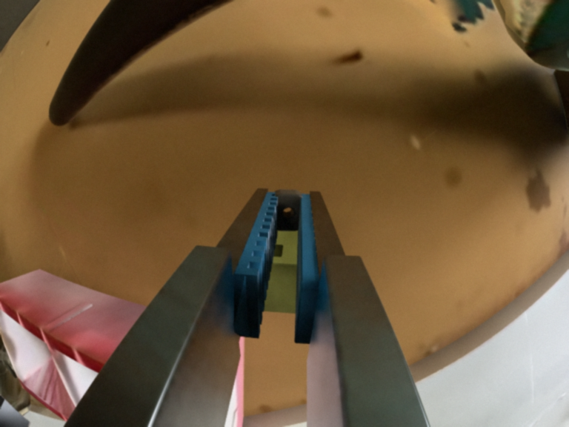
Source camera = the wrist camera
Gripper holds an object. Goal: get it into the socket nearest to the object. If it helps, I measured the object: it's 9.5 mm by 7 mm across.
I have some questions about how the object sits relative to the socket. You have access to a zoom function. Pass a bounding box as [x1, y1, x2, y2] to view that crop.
[230, 160, 390, 320]
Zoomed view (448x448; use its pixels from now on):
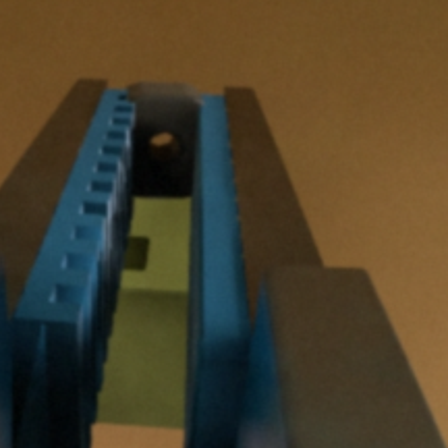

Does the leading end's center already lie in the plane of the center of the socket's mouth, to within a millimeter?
No

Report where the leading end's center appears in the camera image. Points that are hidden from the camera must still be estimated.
x=159, y=188

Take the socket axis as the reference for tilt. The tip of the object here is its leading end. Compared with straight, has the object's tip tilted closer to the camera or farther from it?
Closer to the camera.

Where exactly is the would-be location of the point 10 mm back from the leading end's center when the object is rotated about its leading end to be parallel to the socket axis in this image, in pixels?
x=162, y=113

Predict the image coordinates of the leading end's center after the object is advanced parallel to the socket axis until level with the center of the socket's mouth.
x=155, y=279

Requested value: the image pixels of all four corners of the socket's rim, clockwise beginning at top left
x=77, y=232, x=150, y=237, x=145, y=271, x=68, y=265

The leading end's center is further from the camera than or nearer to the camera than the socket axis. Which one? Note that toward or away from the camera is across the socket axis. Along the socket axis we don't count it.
Nearer

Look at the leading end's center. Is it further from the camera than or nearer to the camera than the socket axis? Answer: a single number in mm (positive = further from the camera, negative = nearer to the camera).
-6.2

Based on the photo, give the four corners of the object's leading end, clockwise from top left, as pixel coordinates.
x=120, y=177, x=192, y=178, x=200, y=200, x=123, y=199

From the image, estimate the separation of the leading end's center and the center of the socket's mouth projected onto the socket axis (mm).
14.0

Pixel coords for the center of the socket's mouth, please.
x=110, y=251

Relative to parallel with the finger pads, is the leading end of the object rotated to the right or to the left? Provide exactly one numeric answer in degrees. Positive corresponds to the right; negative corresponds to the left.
0

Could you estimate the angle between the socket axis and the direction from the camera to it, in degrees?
54

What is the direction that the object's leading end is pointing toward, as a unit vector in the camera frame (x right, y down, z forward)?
[-0.04, 0.94, 0.33]

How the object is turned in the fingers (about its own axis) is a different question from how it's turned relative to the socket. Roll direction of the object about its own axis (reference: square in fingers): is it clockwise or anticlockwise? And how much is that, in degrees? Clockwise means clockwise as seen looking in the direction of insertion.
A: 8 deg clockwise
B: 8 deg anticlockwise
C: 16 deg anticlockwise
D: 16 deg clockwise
B
